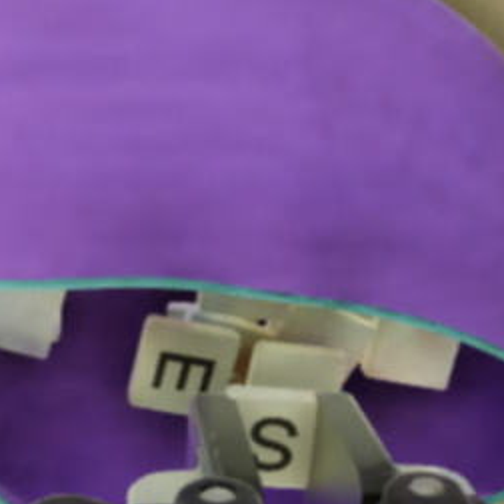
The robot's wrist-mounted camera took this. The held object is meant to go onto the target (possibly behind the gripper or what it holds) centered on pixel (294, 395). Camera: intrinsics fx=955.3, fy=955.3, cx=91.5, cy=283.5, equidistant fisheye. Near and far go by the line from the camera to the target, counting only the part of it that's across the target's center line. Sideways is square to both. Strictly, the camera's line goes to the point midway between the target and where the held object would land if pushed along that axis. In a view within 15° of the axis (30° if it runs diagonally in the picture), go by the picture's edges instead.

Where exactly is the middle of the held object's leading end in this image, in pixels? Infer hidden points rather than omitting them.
(268,431)
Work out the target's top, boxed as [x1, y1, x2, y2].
[240, 348, 350, 440]
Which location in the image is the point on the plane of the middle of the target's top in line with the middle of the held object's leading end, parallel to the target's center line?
(255,388)
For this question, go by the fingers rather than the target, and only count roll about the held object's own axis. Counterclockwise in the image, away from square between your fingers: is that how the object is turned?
No
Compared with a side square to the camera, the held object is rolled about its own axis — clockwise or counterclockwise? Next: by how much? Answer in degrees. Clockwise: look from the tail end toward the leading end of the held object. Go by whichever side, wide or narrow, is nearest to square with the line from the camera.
Clockwise, 24°
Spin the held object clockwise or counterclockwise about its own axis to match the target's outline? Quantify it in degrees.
Clockwise, 1°
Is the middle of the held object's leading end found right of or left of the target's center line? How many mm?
Left, 7.0 mm
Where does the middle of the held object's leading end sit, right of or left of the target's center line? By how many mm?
Left, 7.0 mm
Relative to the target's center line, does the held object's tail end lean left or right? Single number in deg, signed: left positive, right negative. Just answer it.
0
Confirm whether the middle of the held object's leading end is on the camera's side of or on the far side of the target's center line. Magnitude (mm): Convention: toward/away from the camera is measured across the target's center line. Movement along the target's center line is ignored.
Camera's side, 4.6 mm
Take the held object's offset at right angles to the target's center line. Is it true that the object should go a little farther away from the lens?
Yes
